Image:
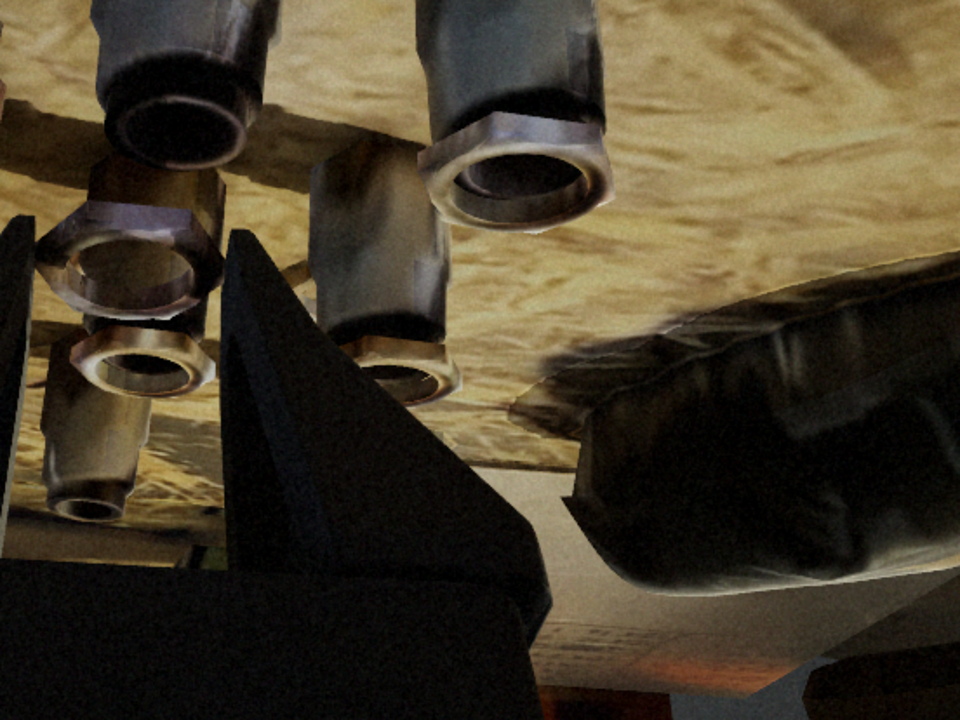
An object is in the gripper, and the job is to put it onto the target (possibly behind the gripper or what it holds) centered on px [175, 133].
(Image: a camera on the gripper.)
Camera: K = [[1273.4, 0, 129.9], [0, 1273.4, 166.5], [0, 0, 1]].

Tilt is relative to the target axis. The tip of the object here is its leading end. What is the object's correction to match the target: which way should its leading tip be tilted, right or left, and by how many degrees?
Right, 3 degrees
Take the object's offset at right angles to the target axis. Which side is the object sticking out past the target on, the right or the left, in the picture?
left
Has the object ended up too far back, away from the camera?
Yes
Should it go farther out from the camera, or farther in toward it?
Farther in toward the camera, 10.9 mm.
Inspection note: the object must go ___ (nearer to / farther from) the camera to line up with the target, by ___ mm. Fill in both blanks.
Nearer to, 10.9 mm
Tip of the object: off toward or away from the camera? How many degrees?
Away, 5°
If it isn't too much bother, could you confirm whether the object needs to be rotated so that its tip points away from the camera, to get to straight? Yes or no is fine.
No
